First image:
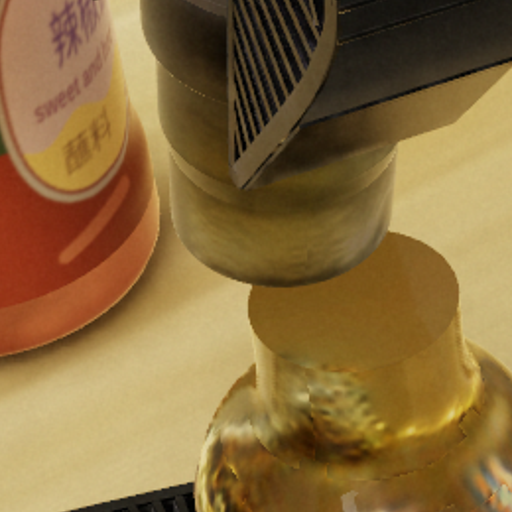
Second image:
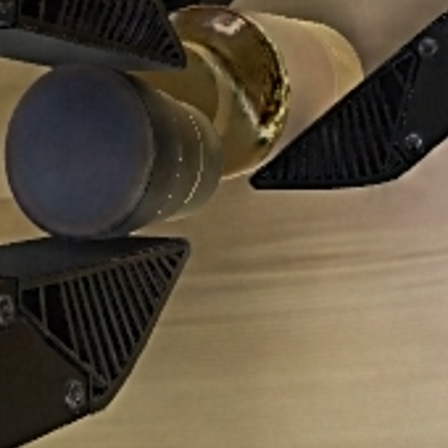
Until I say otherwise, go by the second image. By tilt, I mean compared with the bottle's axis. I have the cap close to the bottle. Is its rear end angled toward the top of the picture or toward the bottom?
Top
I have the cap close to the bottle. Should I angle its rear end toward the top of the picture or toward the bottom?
Bottom
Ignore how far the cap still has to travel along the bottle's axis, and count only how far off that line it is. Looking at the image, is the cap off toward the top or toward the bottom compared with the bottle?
It's off toward the bottom of the image.
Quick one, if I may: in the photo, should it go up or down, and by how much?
Up, 14.0 mm
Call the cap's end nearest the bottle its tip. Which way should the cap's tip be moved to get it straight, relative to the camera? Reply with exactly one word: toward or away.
away
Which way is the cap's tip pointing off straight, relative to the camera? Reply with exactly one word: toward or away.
toward
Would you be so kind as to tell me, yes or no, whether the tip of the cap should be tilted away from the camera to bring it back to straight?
Yes
